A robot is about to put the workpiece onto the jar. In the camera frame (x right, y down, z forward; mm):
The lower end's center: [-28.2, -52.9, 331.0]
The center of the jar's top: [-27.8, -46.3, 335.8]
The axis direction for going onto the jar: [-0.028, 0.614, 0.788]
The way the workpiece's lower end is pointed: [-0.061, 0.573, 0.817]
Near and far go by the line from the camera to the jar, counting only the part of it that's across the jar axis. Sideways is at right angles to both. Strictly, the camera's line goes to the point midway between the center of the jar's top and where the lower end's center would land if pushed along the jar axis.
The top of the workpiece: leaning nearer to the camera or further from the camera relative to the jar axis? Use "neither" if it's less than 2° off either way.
nearer

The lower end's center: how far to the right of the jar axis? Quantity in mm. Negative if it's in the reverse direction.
-0.4

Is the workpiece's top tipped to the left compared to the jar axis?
no

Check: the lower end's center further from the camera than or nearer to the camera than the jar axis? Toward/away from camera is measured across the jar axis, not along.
further
